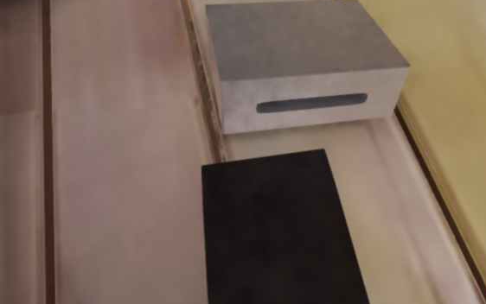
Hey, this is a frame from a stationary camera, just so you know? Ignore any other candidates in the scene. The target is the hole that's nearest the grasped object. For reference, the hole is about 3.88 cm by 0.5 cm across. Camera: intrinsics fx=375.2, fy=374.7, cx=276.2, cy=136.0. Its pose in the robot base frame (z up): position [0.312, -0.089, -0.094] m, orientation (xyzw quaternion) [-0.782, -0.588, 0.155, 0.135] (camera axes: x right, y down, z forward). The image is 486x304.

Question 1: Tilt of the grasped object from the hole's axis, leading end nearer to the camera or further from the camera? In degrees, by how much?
2° nearer

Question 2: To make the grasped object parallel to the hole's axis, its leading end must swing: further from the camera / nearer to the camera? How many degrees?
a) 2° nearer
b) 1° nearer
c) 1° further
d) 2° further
d

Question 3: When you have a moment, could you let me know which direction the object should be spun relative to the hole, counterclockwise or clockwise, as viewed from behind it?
Clockwise

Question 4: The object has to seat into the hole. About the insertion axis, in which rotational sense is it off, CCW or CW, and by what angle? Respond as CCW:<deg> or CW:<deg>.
CCW:6

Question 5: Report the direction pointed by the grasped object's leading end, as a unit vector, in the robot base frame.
[-0.95, 0.07, -0.29]

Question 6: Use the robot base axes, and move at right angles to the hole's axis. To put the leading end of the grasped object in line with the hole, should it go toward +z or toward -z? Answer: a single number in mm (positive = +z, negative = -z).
+2

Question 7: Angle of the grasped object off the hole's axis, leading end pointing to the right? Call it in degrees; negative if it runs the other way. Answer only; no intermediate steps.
+4

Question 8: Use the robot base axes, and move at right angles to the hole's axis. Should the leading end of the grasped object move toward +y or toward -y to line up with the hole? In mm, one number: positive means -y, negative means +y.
-21

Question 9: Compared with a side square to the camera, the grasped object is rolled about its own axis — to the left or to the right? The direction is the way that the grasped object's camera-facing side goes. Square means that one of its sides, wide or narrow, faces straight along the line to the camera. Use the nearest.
Right

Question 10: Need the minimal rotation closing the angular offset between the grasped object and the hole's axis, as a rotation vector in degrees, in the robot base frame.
[-1, -2, 4]
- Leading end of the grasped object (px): x=263, y=157
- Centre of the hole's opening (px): x=313, y=103
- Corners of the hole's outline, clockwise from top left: x=256, y=102, x=369, y=92, x=365, y=103, x=255, y=114
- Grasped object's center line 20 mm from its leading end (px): x=273, y=214
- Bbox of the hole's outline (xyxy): [255, 92, 369, 114]
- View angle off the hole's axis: 44°
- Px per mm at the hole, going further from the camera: 2.2
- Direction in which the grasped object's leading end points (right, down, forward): [-0.16, -0.74, 0.65]

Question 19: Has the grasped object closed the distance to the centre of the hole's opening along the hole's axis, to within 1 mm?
No
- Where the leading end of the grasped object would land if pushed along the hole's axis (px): x=254, y=123
